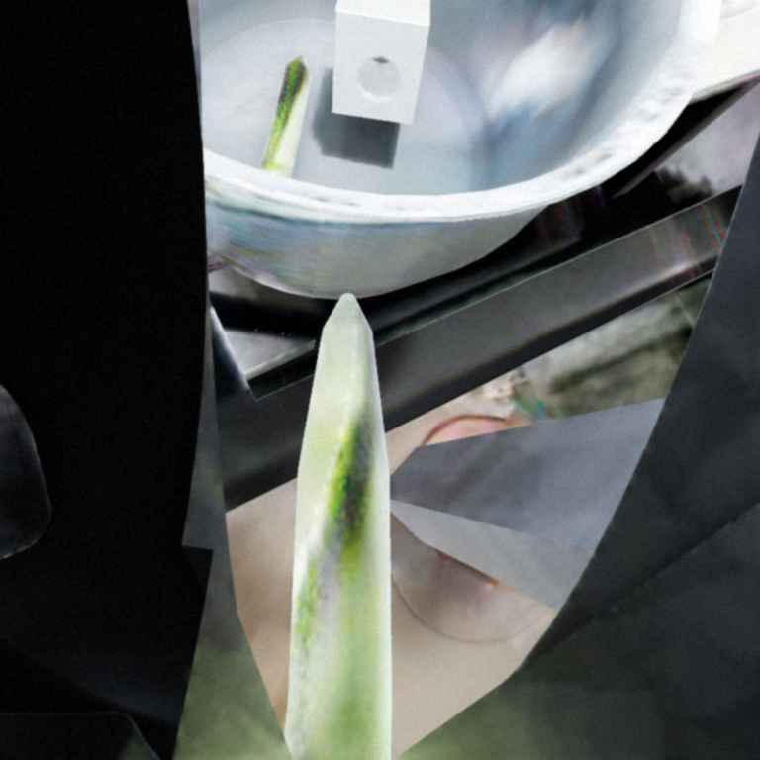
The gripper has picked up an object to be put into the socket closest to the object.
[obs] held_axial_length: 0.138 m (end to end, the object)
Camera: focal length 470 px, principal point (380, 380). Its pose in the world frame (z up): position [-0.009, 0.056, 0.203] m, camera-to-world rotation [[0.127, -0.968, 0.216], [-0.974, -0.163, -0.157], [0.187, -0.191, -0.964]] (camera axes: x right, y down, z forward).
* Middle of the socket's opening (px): (378, 80)
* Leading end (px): (348, 297)
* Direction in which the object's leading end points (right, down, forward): [-0.01, -0.83, 0.55]
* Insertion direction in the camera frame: [0.05, -0.84, 0.54]
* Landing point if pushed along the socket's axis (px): (373, 88)
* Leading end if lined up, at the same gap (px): (355, 290)

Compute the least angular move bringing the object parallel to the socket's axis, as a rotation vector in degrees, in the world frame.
[-1, -2, -3]

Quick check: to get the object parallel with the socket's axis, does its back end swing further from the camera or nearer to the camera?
Further

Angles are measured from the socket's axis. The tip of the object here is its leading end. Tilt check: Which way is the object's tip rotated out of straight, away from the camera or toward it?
The tip is rotated 2° away from the camera.

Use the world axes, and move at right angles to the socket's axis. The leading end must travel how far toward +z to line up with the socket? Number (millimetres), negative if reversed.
3

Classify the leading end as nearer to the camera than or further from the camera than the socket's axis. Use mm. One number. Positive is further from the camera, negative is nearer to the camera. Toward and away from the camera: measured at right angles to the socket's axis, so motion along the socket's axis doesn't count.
3

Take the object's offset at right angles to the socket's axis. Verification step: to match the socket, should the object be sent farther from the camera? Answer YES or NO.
NO

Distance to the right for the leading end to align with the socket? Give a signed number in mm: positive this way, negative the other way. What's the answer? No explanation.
2

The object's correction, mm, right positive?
2 mm

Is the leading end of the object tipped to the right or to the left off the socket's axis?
Left

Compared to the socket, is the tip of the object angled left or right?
Left.

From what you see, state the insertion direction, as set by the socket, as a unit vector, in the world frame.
[0.94, 0.00, -0.35]
